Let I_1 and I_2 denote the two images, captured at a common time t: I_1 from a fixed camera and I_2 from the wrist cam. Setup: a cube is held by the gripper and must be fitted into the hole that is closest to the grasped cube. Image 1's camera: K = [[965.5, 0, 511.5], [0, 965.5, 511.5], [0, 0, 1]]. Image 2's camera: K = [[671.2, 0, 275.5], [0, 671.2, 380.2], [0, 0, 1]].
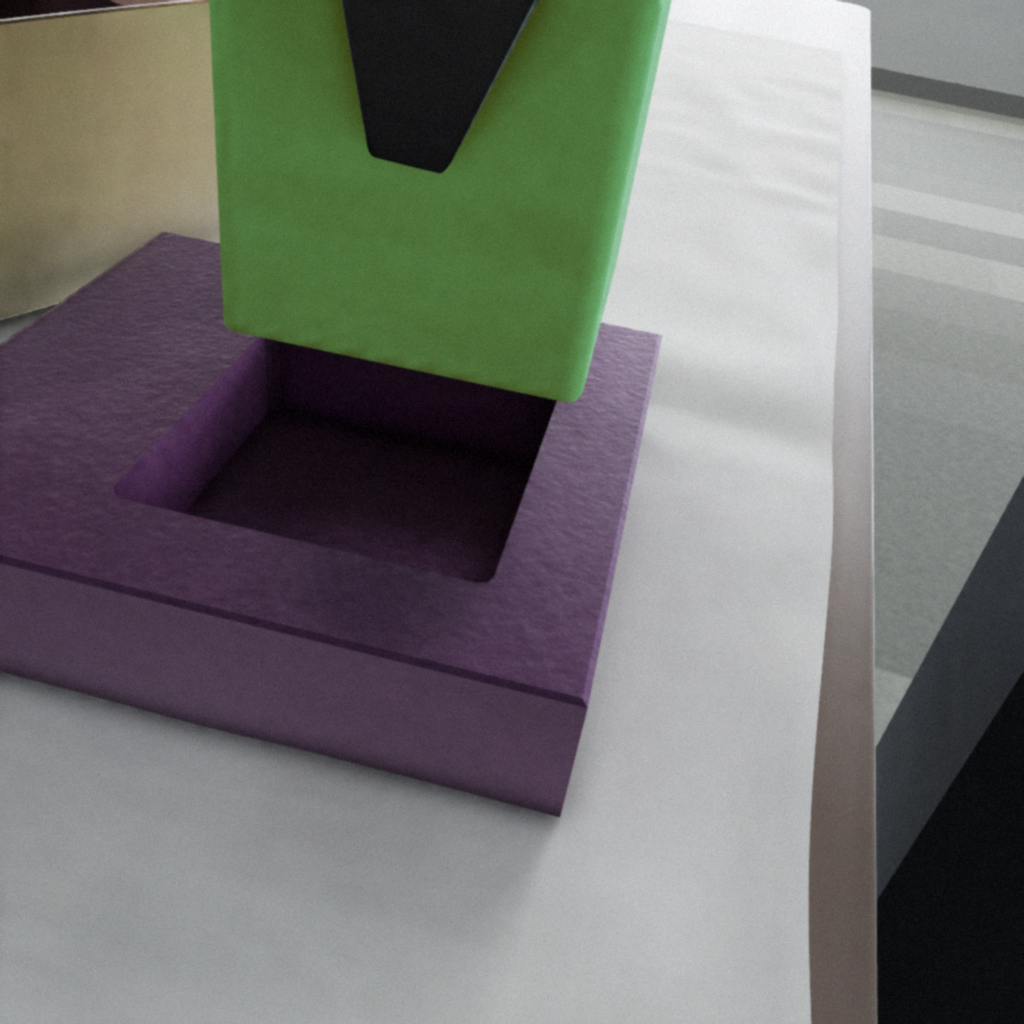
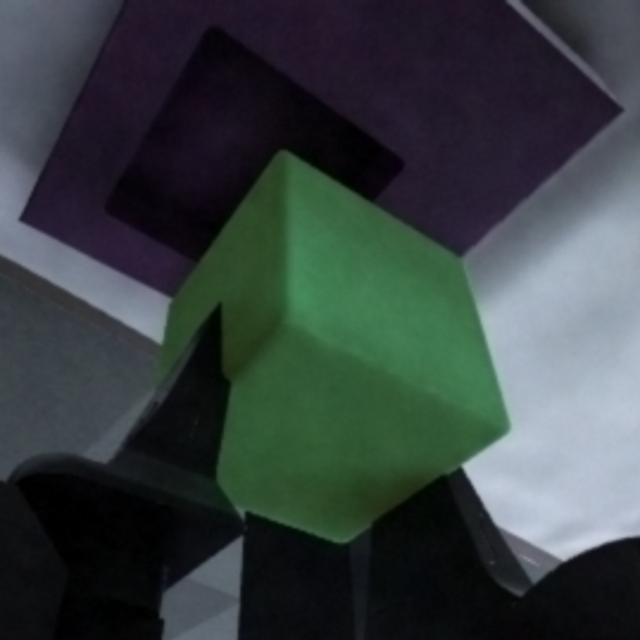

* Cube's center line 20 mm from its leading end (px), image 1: (451, 192)
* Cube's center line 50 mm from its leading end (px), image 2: (316, 421)
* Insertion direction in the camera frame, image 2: [0.02, -0.73, 0.69]
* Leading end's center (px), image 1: (441, 298)
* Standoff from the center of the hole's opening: 16.4 mm
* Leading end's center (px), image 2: (311, 281)

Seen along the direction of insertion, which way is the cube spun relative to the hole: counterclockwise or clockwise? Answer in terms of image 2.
It's spun counterclockwise.

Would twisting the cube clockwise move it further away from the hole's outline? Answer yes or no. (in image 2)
No
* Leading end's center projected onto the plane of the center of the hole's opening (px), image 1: (434, 376)

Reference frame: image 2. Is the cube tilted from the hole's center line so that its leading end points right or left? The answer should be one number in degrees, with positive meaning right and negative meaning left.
0
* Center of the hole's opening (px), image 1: (361, 435)
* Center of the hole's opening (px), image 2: (249, 187)
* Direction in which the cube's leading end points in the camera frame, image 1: [-0.14, 0.79, 0.59]

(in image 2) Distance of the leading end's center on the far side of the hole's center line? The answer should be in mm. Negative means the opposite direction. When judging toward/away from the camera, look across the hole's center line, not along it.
+19.3

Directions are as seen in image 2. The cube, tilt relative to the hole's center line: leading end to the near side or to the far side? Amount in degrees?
Near side, 1°

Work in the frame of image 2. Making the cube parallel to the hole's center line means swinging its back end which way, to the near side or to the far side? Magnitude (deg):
Near side, 1°
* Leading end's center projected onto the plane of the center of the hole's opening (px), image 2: (310, 247)
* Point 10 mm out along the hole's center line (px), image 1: (363, 386)

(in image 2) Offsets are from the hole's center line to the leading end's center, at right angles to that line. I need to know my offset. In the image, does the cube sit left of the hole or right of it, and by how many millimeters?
Right of it, 17.6 mm

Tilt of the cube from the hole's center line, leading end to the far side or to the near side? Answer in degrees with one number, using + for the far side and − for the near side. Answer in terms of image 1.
-1
